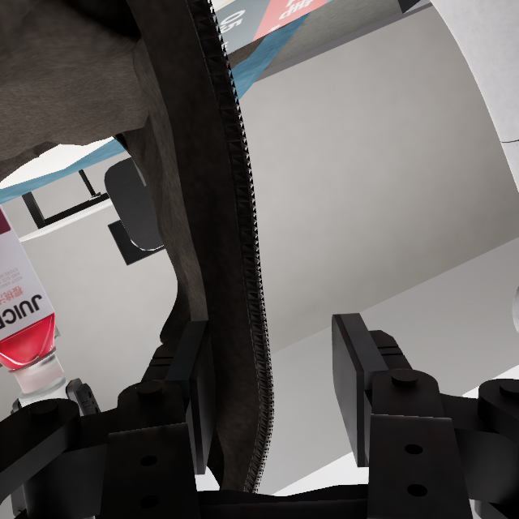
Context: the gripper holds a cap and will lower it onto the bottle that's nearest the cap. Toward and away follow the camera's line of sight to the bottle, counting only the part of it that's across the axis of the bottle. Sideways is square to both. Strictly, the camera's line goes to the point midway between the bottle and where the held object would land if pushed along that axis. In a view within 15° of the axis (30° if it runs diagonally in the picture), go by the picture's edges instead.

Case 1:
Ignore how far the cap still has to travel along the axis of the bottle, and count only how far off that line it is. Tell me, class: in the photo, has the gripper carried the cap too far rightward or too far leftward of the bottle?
It has carried it too far leftward.

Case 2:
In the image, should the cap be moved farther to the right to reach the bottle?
Yes

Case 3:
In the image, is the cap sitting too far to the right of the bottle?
No

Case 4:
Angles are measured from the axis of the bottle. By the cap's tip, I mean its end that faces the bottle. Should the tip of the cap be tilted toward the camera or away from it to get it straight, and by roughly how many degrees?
Away from the camera, 5°

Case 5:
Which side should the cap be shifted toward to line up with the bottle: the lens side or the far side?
the lens side

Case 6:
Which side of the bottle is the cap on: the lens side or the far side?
the far side

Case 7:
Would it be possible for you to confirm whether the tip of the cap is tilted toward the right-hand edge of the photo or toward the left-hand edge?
It is tilted toward the right-hand edge.
